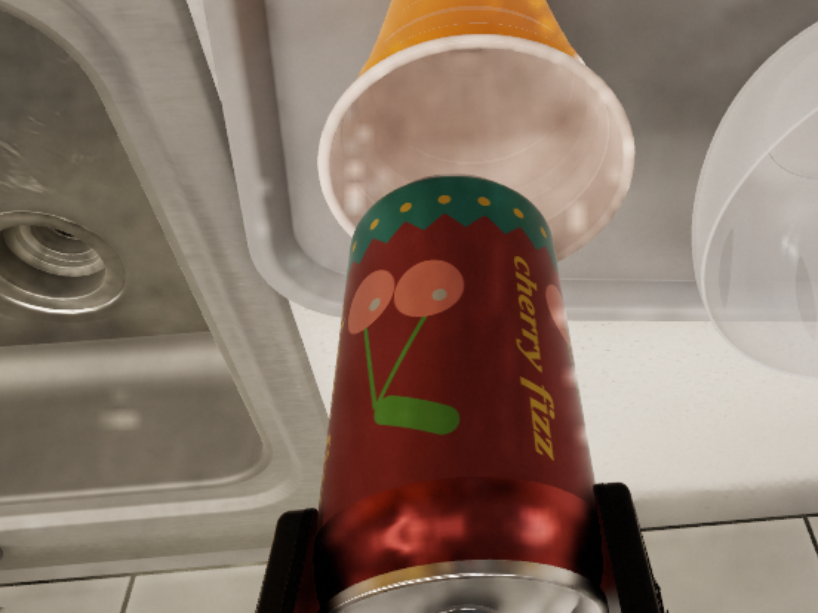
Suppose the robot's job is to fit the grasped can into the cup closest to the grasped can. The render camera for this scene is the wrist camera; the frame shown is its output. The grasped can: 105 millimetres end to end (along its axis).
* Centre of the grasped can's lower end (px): (452, 232)
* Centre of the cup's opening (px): (479, 177)
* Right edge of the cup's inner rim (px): (624, 171)
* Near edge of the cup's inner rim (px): (475, 48)
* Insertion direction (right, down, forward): [-0.08, -0.66, 0.75]
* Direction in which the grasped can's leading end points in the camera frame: [-0.08, -0.66, 0.75]
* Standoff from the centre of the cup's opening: 0.010 m
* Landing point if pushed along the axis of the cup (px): (452, 209)
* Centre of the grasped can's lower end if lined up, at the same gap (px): (480, 199)
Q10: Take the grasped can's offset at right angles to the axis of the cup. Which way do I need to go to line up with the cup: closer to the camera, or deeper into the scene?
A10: Closer to the camera.
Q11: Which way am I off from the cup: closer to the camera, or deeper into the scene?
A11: Deeper into the scene.
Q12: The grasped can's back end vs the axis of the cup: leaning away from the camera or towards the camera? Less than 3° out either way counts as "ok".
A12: ok
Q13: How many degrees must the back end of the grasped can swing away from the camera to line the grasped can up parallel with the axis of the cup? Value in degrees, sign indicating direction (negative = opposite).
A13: 0
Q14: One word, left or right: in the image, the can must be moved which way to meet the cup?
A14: right
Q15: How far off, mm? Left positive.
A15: 8 mm
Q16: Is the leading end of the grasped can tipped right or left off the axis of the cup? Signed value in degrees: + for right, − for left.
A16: 0
